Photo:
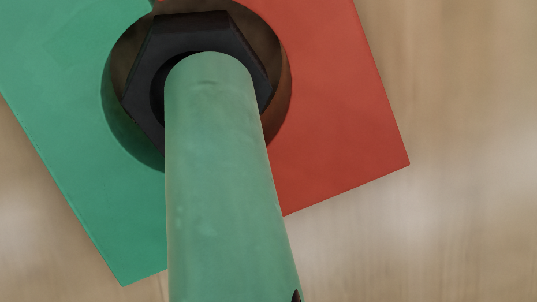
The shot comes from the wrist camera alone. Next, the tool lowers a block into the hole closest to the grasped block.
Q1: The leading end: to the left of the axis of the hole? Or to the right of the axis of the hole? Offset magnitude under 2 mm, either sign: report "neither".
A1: Right
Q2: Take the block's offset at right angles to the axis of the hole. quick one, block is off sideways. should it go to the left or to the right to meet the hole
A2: to the left
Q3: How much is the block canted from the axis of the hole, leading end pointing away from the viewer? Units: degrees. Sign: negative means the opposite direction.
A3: -14
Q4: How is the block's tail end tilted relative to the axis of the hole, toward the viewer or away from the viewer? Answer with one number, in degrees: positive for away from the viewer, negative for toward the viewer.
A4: +14
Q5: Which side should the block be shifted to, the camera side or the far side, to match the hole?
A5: The far side, 6.9 mm.
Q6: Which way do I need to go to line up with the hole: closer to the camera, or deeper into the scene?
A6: Deeper into the scene.
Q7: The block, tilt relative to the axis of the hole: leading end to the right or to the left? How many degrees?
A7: Left, 1 degree
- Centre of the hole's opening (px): (196, 96)
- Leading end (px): (208, 89)
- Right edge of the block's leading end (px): (253, 86)
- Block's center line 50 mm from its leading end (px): (217, 164)
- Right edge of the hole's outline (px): (244, 94)
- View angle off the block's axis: 33 degrees
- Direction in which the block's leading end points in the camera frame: [-0.10, -0.61, 0.79]
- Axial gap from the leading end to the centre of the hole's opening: 10.5 mm
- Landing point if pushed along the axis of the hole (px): (208, 81)
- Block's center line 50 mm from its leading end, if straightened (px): (212, 135)
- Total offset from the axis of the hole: 8.6 mm
